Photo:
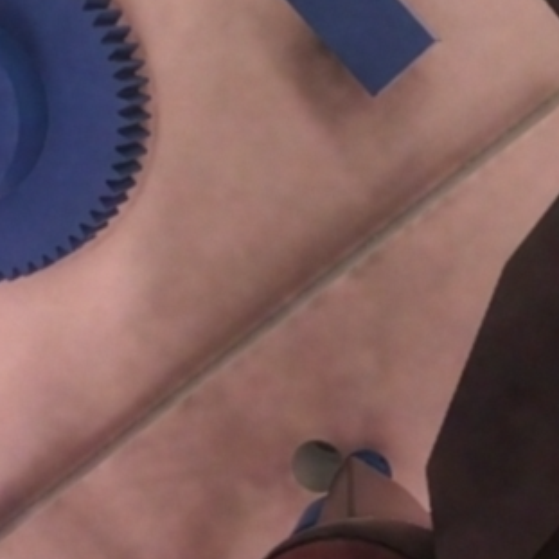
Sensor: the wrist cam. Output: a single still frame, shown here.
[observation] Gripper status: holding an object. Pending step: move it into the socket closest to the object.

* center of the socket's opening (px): [317, 467]
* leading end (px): [366, 473]
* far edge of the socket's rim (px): [309, 490]
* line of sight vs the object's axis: 27°
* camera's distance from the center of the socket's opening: 16.2 cm
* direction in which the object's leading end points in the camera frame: [0.17, -0.06, 0.98]
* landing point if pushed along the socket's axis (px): [368, 468]
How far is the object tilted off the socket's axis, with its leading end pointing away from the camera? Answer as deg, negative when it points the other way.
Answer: +2
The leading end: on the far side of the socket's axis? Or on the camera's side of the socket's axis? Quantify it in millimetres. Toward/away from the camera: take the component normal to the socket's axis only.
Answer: 3.0 mm to the camera's side
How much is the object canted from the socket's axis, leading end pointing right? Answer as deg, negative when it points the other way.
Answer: +3
